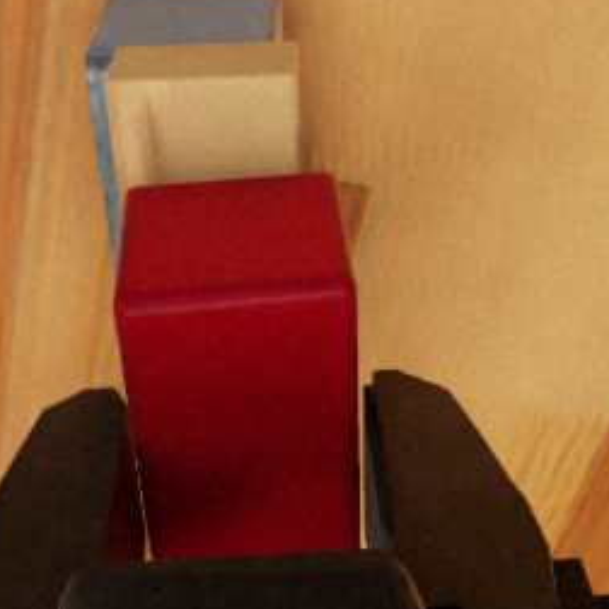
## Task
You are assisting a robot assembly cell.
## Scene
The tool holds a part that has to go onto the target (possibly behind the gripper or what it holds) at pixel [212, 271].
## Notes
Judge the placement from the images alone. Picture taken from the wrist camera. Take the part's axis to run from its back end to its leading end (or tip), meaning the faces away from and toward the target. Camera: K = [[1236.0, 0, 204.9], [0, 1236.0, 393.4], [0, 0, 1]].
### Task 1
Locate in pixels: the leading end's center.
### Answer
(244, 355)

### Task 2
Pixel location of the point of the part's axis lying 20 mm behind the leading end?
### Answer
(247, 437)

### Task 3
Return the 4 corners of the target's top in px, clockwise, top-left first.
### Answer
(100, 80), (296, 74), (306, 431), (145, 430)

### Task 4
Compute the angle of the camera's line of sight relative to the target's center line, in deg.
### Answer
32

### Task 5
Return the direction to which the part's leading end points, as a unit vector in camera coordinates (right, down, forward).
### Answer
[0.00, -0.59, 0.81]

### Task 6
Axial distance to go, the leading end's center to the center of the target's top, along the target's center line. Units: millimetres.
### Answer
1.8 mm

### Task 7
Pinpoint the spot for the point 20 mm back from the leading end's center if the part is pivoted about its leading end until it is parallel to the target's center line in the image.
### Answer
(233, 439)

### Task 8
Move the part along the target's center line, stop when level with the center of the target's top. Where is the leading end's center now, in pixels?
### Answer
(244, 348)

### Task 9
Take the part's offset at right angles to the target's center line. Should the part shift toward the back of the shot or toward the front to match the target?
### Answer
Toward the front

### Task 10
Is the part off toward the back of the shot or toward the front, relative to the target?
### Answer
Toward the back

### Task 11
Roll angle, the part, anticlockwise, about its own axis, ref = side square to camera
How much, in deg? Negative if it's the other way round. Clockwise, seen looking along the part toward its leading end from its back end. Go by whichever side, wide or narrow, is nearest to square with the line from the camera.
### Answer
2

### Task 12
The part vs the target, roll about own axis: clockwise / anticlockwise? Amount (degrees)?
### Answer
1° anticlockwise

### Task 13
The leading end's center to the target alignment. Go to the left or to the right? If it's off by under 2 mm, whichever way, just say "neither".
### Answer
left

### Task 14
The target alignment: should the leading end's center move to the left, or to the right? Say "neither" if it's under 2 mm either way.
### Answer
left

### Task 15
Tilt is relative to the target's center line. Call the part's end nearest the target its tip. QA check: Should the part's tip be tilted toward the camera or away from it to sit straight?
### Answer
The tip should be tilted 2° toward the camera.

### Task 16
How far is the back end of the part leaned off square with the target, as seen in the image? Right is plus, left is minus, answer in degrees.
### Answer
5°

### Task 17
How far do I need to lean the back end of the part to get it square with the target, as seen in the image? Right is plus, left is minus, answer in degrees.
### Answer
-5°
